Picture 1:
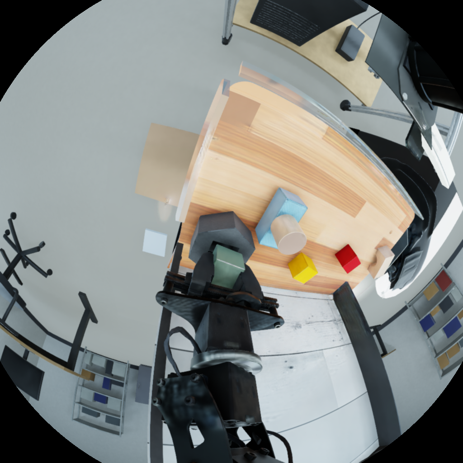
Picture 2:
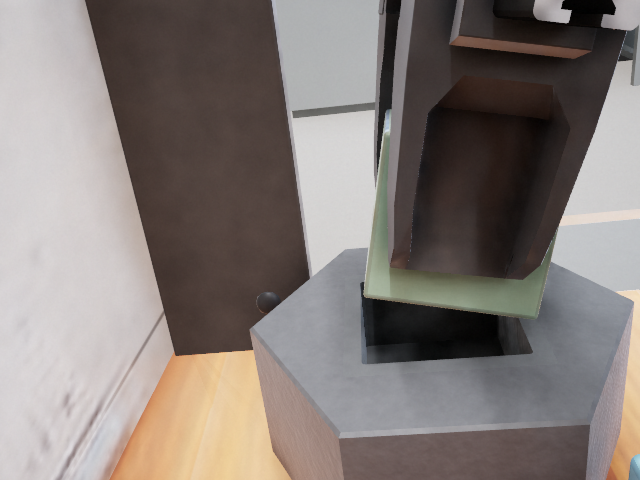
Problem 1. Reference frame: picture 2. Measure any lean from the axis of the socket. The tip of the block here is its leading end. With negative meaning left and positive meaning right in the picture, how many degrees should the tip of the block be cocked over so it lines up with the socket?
11°
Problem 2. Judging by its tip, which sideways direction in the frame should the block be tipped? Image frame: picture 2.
Right
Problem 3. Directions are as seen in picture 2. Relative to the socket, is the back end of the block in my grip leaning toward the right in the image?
Yes
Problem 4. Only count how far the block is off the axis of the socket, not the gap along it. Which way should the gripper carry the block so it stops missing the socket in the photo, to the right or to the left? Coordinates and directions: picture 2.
It should carry it to the left.
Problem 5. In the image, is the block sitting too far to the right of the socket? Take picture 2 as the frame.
Yes
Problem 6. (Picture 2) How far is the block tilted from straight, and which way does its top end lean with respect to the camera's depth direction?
7 degrees, top end away from the camera
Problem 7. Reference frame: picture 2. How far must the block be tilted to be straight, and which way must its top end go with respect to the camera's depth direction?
7 degrees, top end toward the camera
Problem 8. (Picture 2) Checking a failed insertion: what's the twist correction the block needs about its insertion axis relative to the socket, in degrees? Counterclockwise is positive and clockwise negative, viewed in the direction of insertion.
3°
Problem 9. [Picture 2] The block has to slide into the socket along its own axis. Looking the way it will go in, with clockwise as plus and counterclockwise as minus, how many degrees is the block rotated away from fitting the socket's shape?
+3°
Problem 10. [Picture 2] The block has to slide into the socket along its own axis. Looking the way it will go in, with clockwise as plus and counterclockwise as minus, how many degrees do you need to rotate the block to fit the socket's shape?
-3°
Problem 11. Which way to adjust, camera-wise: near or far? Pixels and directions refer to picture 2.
Far.
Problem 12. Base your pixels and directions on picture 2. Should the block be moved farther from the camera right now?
Yes
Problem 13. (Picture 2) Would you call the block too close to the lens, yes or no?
Yes
